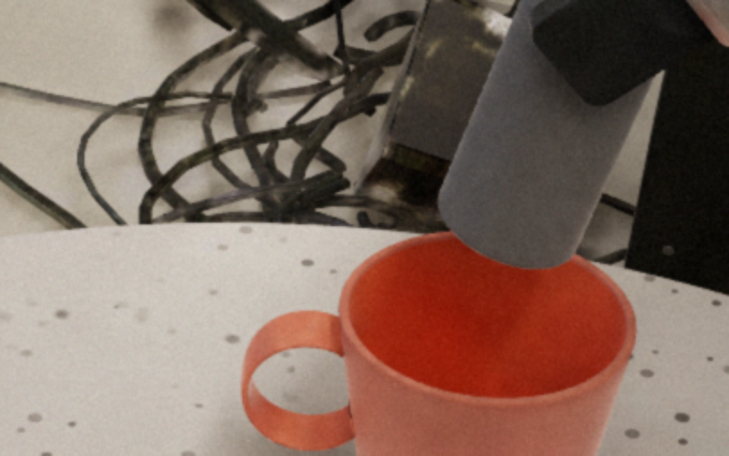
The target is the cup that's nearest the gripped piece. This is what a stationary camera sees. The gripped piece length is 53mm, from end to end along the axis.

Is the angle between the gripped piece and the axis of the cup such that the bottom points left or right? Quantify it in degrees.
15° left
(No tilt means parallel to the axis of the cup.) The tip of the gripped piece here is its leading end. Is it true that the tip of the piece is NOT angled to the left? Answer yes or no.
no
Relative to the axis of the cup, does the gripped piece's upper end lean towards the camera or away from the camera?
Away
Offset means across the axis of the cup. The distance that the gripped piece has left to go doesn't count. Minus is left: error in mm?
1.4 mm
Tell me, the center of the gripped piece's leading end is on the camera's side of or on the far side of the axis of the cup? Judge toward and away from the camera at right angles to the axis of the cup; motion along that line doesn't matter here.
Camera's side
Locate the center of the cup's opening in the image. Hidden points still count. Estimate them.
(487, 312)
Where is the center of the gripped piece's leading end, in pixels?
(503, 230)
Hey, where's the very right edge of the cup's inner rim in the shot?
(627, 327)
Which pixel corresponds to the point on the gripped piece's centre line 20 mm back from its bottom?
(541, 144)
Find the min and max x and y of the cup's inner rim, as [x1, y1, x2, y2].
[348, 234, 627, 396]
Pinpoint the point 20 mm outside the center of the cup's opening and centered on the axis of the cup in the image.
(496, 226)
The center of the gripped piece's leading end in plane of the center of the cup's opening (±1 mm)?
No
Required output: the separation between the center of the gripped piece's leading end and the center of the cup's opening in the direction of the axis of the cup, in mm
20.4
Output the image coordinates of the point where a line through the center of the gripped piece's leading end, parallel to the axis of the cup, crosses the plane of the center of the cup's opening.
(494, 318)
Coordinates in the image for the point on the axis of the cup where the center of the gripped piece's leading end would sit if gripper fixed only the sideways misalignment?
(496, 224)
